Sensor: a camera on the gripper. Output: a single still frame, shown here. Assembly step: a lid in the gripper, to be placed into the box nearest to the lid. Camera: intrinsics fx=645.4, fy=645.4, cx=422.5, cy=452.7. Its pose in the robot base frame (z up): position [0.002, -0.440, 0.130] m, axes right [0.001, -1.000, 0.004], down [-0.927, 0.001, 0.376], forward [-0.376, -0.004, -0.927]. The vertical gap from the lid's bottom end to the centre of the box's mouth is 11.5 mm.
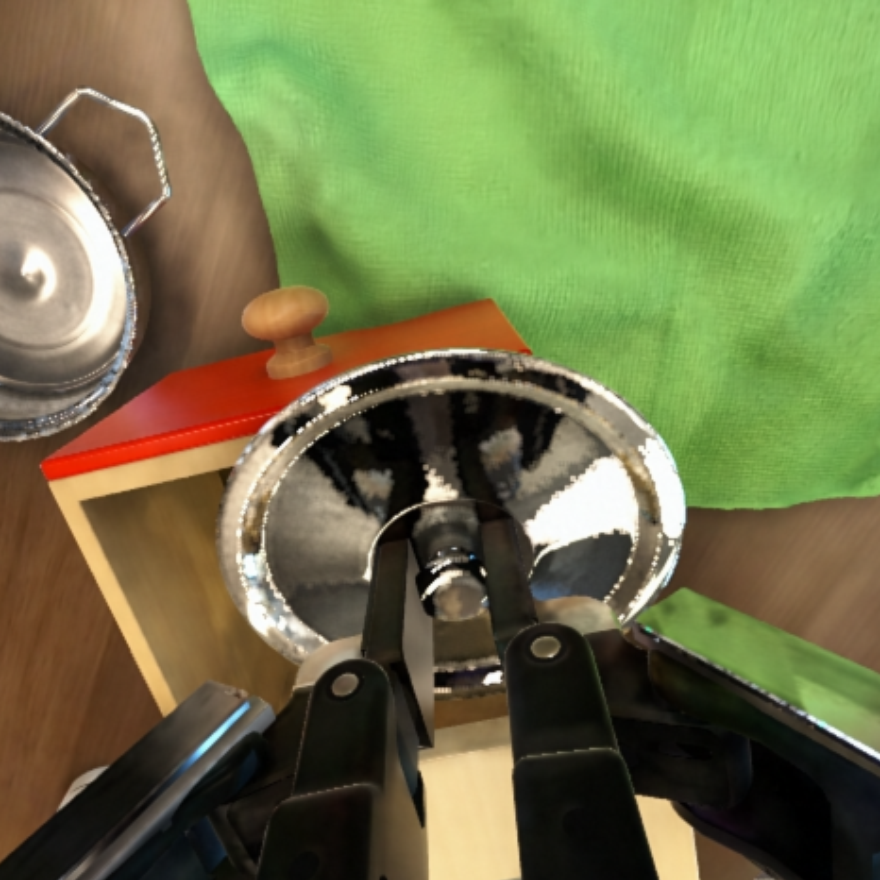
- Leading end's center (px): (450, 550)
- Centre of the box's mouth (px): (358, 651)
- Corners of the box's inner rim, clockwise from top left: (77, 501), (516, 401), (588, 775), (241, 836)
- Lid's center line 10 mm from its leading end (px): (454, 584)
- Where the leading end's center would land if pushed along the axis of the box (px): (448, 525)
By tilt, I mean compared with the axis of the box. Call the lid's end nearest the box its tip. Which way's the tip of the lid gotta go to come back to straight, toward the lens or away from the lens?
Away
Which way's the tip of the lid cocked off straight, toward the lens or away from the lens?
Toward
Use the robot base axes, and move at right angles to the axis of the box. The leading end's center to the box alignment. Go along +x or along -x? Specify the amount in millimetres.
-x, 36.5 mm
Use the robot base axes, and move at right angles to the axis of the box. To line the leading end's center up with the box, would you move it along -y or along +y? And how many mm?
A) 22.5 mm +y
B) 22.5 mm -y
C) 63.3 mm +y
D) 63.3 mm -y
A
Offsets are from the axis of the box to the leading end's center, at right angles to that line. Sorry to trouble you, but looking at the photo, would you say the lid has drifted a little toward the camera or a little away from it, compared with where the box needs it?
toward
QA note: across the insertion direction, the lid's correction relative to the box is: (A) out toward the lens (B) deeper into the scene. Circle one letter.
B
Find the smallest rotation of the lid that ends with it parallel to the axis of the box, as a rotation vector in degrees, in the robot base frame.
[-2, 13, 0]
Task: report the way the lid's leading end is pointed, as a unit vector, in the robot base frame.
[0.22, 0.04, -0.97]
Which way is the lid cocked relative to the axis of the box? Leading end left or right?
Left
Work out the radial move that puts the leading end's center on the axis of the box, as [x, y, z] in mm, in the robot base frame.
[-36.5, 22.5, 0.0]
